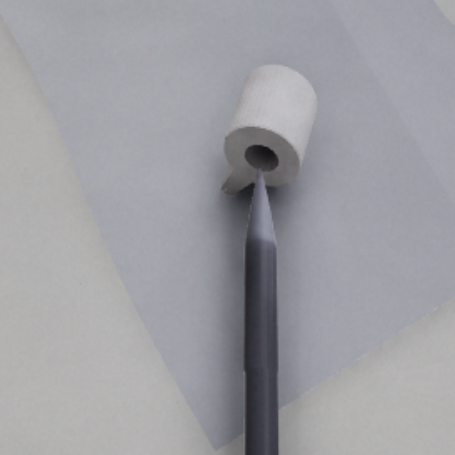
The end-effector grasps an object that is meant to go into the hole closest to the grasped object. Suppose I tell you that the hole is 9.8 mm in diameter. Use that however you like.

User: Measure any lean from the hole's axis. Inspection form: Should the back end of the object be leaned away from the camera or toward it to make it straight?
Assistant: The back end should be leaned 3° away from the camera.

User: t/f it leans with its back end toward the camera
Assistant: true

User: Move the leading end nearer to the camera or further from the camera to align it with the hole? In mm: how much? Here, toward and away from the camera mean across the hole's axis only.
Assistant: 2 mm nearer

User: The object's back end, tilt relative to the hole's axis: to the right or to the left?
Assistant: Right

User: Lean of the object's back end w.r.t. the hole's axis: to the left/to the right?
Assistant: Right

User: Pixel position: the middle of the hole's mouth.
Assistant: [261, 158]

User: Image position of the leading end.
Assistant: [259, 168]

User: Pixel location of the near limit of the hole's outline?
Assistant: [265, 146]

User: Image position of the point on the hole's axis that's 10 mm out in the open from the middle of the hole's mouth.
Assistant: [252, 187]

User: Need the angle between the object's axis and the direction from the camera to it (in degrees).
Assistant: 50

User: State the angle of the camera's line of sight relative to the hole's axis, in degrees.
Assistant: 51

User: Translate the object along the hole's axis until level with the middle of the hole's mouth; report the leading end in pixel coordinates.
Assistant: [261, 163]

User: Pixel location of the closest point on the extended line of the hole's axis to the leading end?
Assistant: [259, 163]
